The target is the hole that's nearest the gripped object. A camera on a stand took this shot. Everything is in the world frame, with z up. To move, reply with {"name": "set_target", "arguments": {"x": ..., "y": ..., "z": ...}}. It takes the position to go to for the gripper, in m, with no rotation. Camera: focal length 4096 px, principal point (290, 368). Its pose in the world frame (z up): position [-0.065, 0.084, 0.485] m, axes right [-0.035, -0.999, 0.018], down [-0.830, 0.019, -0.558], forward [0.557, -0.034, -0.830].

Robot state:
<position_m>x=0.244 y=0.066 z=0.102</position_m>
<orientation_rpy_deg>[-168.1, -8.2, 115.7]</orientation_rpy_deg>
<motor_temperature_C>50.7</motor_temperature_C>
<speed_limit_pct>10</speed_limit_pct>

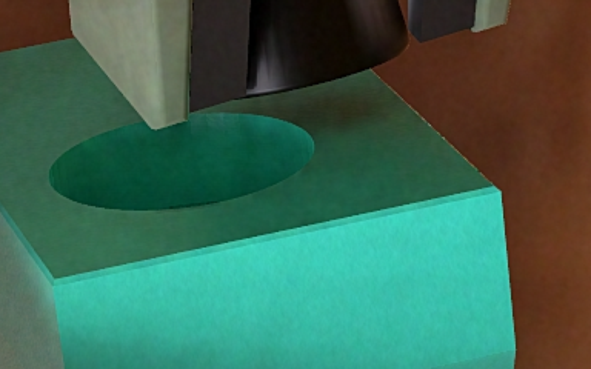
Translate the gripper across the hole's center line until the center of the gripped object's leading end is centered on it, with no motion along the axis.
{"name": "set_target", "arguments": {"x": 0.237, "y": 0.081, "z": 0.105}}

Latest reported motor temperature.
50.7 C
